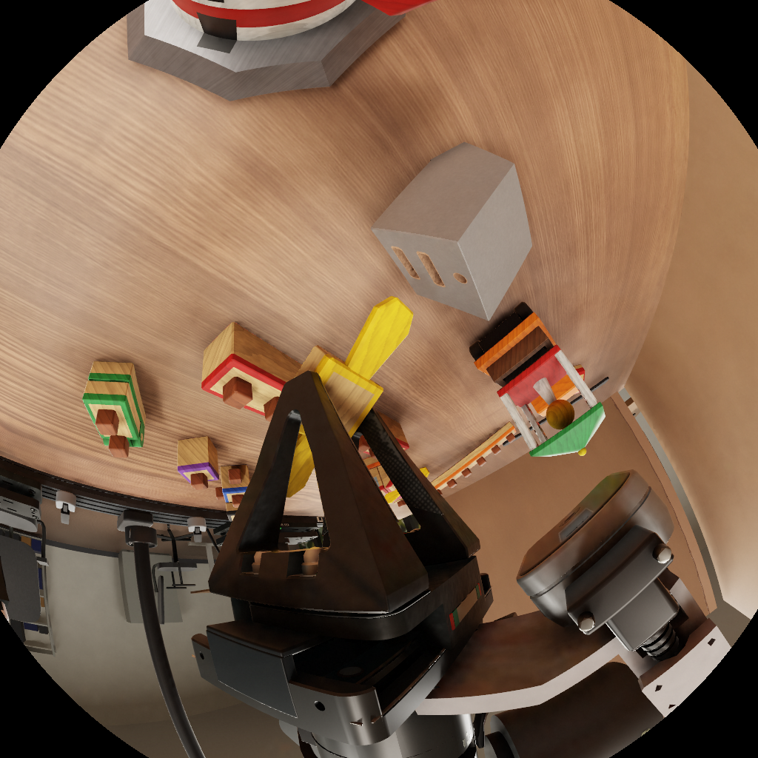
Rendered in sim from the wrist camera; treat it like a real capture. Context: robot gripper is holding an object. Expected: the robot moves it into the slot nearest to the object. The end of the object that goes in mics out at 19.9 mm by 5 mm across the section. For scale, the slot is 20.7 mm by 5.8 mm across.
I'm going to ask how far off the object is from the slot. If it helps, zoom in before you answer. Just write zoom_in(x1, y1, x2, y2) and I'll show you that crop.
zoom_in(280, 170, 520, 410)
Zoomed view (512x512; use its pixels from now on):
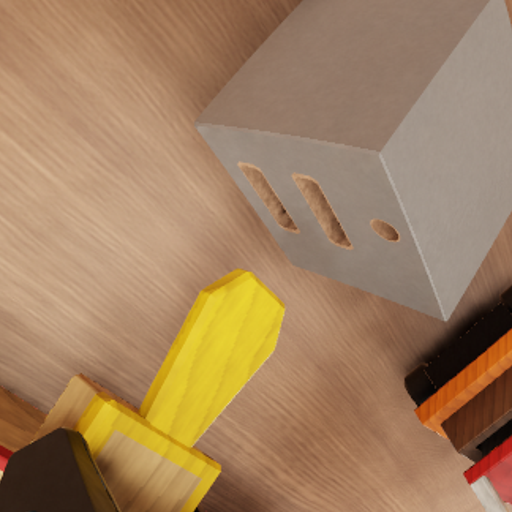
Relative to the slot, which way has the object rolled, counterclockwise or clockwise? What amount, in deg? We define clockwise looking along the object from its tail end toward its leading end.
counterclockwise, 9.1 deg
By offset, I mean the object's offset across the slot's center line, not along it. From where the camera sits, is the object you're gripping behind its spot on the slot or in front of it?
In front
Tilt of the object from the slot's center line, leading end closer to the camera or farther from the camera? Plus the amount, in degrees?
closer, 4.8 deg
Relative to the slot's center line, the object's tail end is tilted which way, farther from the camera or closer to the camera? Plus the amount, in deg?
farther, 4.8 deg
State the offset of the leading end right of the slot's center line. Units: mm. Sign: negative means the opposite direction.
-1.3
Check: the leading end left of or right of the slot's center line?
left
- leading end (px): [263, 286]
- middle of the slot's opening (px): [324, 213]
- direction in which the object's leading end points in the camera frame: [0.56, -0.83, -0.04]
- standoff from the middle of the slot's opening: 21.2 mm
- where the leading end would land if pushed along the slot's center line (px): [323, 203]
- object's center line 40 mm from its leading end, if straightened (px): [139, 465]
